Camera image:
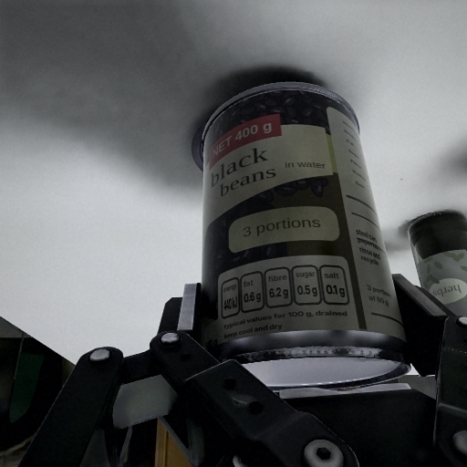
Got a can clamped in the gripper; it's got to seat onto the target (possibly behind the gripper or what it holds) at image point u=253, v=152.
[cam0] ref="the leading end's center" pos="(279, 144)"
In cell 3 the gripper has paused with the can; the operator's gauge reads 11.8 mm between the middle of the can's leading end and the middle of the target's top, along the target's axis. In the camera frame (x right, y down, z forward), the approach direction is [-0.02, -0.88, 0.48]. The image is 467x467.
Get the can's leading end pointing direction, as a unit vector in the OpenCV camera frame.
[-0.02, -0.88, 0.48]
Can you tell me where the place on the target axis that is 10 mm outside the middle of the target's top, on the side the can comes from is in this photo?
(254, 167)
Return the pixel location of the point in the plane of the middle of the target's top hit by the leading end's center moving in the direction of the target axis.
(277, 125)
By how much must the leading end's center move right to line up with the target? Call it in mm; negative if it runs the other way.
-13.4
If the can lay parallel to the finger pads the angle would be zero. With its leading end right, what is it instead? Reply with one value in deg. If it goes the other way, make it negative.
2
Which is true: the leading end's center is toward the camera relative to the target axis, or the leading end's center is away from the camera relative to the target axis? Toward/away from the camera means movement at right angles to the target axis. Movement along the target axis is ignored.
toward
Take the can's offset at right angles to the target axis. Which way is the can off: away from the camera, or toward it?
toward
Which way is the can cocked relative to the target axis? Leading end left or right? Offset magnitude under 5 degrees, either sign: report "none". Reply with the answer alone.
none
